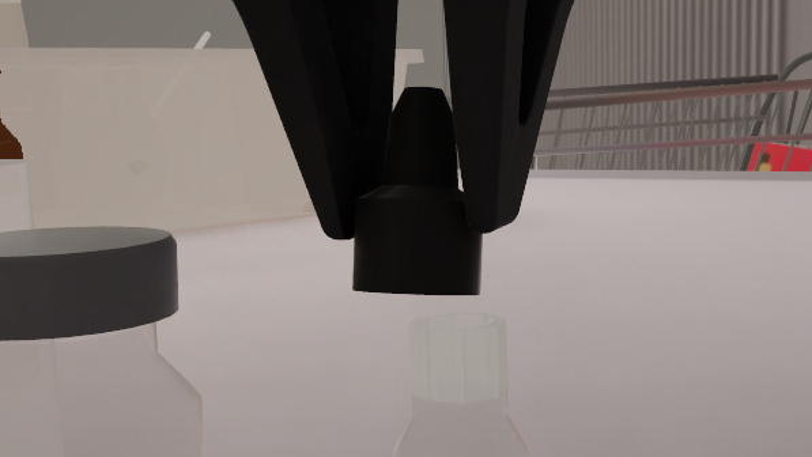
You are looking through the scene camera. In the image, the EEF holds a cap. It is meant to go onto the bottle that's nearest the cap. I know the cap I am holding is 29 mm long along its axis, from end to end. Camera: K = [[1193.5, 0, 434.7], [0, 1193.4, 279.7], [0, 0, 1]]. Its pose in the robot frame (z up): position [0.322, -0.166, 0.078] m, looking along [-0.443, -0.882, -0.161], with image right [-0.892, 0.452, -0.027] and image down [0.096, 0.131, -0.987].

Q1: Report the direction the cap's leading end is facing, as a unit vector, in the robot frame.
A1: [0.11, 0.10, -0.99]
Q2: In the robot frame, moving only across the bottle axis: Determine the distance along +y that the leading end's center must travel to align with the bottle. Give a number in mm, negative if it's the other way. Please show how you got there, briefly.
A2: Move right ≈ 5.7 mm, along [-0.89, 0.45, 0.00]
Move to the far side ≈ 0.4 mm, along [-0.45, -0.89, 0.00]
y: 5.7 × 0.45 + 0.4 × -0.89 = 2.2 mm
Final answer: 2.2
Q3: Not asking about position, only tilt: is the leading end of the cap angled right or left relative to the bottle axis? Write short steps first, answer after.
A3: Leading end at [416, 293]
20 mm back along its center line: [419, 153]
If it were straight, that would be at [412, 153]
The difference has a component of 7.1 px right
At about 7.05 px/mm, that's 7.1 / 7.05 = 1.0 mm
Its rear end leans asin(1.0 / 20) = 3° that way, so its leading end points left
Final answer: Left
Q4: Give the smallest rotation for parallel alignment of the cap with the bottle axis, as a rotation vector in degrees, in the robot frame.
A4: [-6, 6, 0]
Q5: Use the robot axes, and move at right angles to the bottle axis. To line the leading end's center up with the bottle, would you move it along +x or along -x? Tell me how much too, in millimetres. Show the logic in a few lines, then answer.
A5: Move right ≈ 5.7 mm, along [-0.89, 0.45, 0.00]
Move to the far side ≈ 0.4 mm, along [-0.45, -0.89, 0.00]
x: 5.7 × -0.89 + 0.4 × -0.45 = -5.3 mm
Final answer: 5.3 mm -x
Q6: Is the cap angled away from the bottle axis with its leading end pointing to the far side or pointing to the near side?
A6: Near side
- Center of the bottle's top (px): [456, 320]
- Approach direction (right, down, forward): [0.03, 0.99, 0.16]
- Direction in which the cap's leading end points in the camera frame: [-0.02, 1.00, 0.02]
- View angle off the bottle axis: 79°
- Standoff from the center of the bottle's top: 4.3 mm
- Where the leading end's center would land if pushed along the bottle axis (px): [417, 322]
